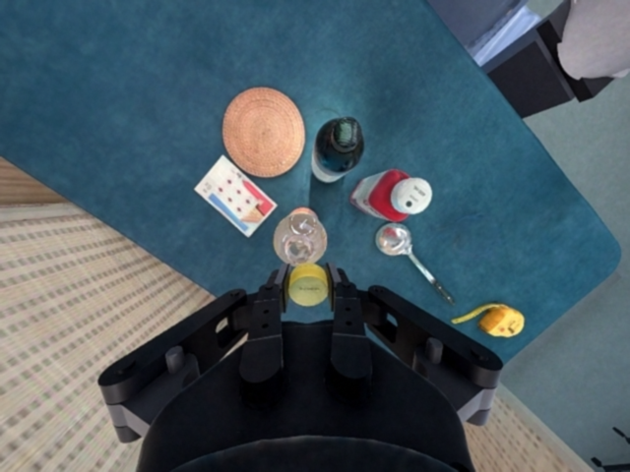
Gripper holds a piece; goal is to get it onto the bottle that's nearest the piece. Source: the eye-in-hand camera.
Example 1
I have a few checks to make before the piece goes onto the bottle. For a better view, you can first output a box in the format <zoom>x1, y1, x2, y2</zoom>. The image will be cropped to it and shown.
<zoom>250, 220, 350, 320</zoom>
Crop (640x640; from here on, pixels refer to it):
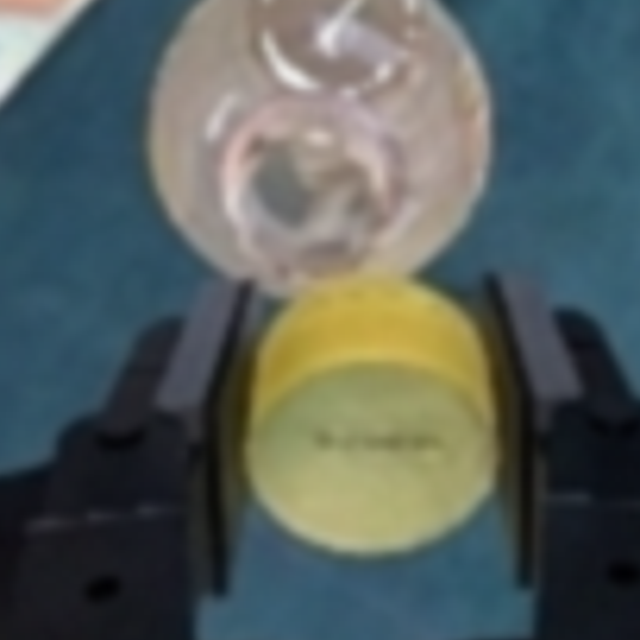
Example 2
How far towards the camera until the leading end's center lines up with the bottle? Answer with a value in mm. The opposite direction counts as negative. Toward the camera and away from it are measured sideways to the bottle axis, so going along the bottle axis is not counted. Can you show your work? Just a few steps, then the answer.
Leading end at (372, 371), bottle at (308, 207)
Gap along the axis ≈ 31.2 mm
Pushed straight on, it lands at (371, 286)
Its miss has a component of 74.6 px further from the camera
Scale that way ≈ 6.12 px/mm
Offset = 74.6 / 6.12 = 12.2 mm
=> 12.2
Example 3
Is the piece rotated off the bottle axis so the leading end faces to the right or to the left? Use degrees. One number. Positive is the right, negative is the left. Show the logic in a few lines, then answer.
Leading end at (372, 371)
10 mm back along its center line: (372, 423)
If it were straight, that would be at (372, 406)
The difference has a component of 1.6 px to the right
At about 8.04 px/mm, that's 1.6 / 8.04 = 0.2 mm
Its back end leans asin(0.2 / 10) = 1° that way, so its leading end points to the left
=> -1
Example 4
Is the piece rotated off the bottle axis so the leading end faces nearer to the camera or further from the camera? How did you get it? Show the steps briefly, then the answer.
If it were straight, the piece would be seen about 25° from end-on
It's seen about 38° from end-on
Its back end leans 38 - 25 = 13° further from the camera, so its leading end points nearer to the camera
=> Nearer
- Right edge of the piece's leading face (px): (485, 377)
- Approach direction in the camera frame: [-0.04, -0.20, 0.98]
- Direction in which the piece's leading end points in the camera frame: [-0.04, -0.43, 0.90]
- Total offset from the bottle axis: 16.2 mm
